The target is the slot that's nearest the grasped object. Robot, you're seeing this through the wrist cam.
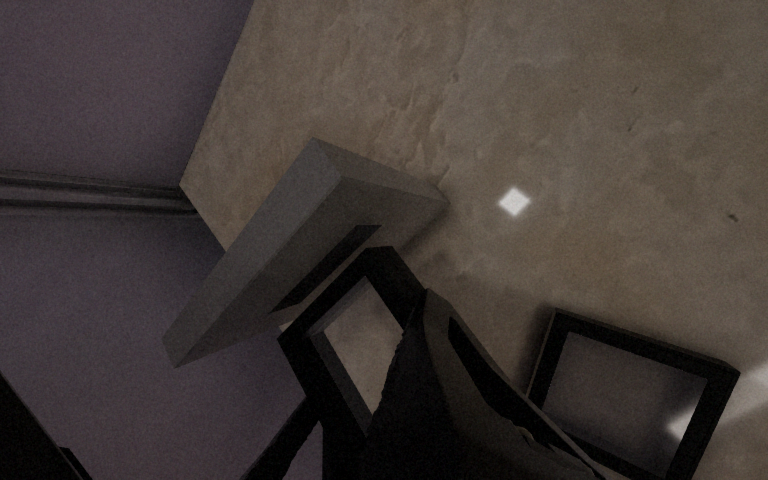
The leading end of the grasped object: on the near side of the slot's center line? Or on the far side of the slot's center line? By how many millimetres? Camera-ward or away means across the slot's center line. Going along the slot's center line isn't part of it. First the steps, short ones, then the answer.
Leading end at [332, 293], slot at [323, 270]
Gap along the axis ≈ 12.3 mm
Pushed straight in, it lands at [318, 271]
Its miss has a component of 1.6 px to the near side
Scale that way ≈ 0.58 px/mm
Offset = 1.6 / 0.58 = 2.8 mm
Answer: 2.8 mm to the near side
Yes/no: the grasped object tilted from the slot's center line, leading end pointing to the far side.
Yes
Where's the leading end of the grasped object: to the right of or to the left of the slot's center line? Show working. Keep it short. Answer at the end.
Leading end at [332, 293], slot at [323, 270]
Gap along the axis ≈ 12.3 mm
Pushed straight in, it lands at [318, 271]
Its miss has a component of 4.5 px left
Scale that way ≈ 2.11 px/mm
Offset = 4.5 / 2.11 = 2.1 mm
Answer: Left
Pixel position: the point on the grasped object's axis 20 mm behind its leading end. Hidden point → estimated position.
[354, 329]
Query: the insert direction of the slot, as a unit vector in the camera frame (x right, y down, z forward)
[-0.57, -0.78, 0.25]
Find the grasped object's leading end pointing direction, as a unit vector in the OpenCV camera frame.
[-0.57, -0.76, 0.31]
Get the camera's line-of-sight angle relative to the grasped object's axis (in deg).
75
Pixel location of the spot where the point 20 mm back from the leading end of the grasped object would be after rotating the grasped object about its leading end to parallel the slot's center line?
[355, 329]
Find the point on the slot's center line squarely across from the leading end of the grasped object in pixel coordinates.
[336, 291]
